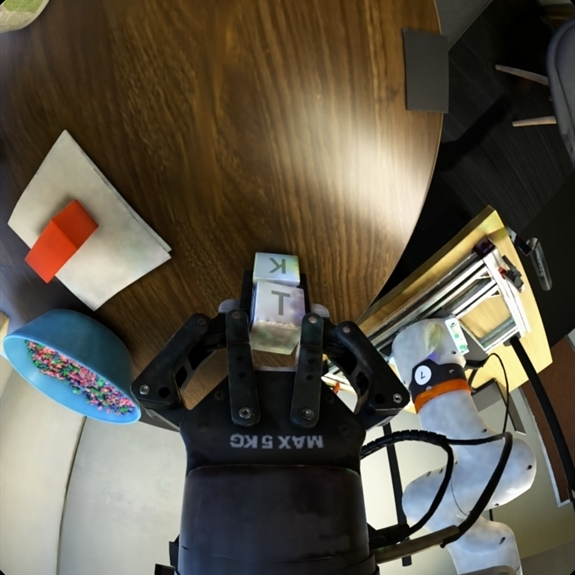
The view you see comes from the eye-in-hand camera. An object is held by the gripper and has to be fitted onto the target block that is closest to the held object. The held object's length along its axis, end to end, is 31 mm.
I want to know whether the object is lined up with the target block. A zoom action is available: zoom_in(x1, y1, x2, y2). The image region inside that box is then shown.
zoom_in(220, 230, 330, 340)
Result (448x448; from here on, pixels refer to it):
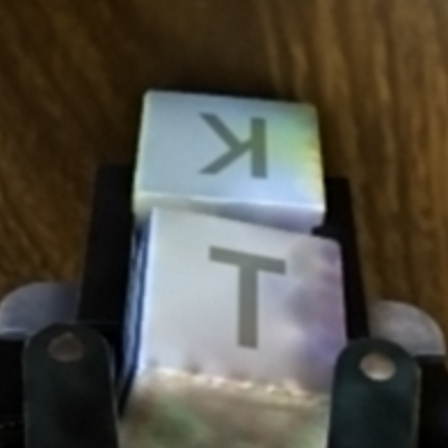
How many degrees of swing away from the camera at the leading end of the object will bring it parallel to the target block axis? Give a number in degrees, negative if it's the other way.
4
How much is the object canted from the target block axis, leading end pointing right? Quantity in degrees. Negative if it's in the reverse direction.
0
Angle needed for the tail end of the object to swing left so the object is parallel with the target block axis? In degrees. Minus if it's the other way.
0
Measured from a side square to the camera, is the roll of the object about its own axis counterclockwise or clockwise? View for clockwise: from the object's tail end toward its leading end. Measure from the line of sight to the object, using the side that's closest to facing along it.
Clockwise
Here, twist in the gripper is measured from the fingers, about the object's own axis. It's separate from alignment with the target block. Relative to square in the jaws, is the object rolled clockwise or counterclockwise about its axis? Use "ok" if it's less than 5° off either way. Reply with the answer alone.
Clockwise
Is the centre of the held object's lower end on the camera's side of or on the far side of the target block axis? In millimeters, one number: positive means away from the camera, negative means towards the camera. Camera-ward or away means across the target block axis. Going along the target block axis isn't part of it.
0
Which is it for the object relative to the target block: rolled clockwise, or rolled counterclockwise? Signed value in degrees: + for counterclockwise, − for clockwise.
-11
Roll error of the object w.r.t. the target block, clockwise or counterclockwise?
Clockwise
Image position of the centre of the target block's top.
(221, 271)
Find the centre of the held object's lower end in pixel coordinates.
(221, 283)
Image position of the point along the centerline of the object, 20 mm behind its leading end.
(219, 385)
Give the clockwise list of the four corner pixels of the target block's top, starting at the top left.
(132, 193), (326, 208), (301, 340), (127, 327)
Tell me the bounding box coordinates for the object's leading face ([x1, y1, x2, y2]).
[112, 199, 341, 355]
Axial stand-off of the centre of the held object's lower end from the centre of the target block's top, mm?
3 mm
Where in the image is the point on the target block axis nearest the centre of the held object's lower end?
(221, 284)
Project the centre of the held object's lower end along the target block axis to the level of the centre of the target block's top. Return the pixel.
(222, 270)
